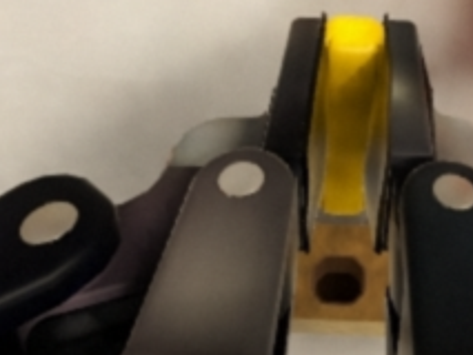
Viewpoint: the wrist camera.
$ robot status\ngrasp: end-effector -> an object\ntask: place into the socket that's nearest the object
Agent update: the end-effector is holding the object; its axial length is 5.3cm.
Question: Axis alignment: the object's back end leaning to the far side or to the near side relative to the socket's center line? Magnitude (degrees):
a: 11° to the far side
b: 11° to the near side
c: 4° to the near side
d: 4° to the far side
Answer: a

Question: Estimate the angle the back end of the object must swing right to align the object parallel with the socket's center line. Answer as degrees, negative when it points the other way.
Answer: 0

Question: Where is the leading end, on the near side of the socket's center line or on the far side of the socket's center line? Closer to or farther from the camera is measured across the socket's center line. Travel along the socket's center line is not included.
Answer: far side

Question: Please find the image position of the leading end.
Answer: [342, 199]

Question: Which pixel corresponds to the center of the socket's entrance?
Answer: [338, 279]

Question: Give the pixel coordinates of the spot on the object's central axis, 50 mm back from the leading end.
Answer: [353, 40]

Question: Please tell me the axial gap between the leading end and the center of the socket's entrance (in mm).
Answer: 30 mm

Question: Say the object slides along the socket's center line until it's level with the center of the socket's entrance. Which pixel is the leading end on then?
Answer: [340, 242]

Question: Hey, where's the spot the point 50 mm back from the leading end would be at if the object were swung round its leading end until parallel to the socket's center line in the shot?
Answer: [350, 79]

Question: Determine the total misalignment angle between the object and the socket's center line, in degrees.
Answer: 11°
